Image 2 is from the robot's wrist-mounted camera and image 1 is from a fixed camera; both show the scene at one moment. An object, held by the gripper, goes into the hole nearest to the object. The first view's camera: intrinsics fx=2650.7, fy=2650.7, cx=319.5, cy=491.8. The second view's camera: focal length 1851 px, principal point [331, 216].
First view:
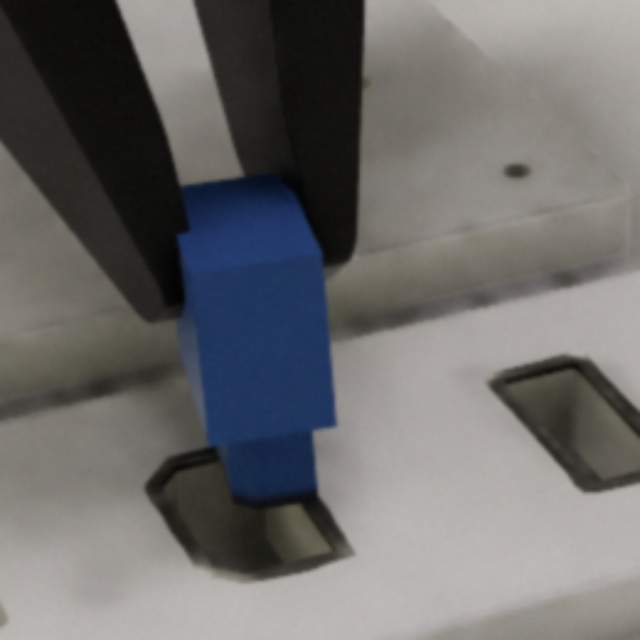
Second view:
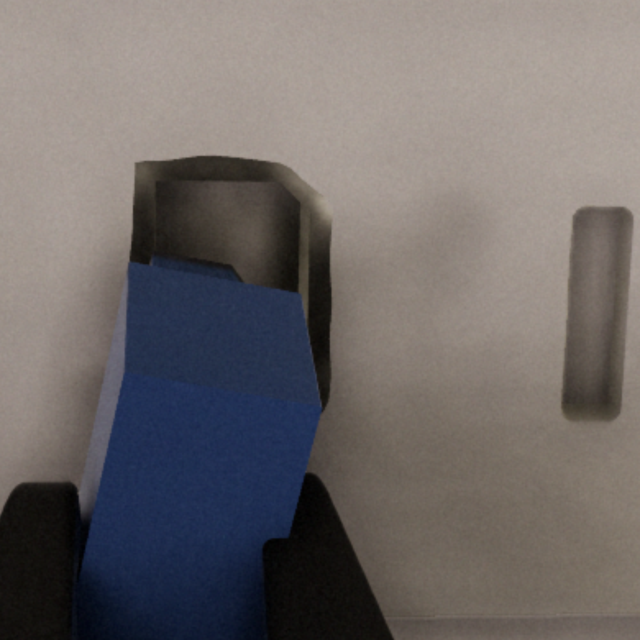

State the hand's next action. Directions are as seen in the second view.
Tilt the object's tail end 6.8° nearer to the camera, pivoting on its leading end. Twist it 11.3° anticlockwise, as seen from its tail end. Shift the object 0.39 cm to the right and 0.33 cm nearer to the camera. Then slide it straight in.

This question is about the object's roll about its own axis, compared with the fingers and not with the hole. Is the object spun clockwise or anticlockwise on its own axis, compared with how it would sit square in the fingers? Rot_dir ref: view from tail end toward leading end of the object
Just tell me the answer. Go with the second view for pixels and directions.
clockwise

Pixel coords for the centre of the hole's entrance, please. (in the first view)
[242, 510]

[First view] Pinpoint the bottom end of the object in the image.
[263, 467]

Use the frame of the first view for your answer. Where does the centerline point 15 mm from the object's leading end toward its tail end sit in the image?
[249, 328]

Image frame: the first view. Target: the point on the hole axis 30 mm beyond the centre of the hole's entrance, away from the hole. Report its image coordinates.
[226, 236]

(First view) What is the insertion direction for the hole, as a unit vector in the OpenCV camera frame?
[0.03, 0.82, 0.57]

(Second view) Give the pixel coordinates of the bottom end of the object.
[183, 361]

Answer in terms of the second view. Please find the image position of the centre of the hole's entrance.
[231, 309]

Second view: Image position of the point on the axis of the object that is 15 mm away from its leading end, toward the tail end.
[185, 456]

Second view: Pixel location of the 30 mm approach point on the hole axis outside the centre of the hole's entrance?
[247, 454]

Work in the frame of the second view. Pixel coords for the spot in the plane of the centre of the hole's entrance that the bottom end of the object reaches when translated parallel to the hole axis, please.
[182, 354]

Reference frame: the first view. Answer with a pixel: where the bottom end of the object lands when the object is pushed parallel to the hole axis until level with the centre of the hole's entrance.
[264, 482]
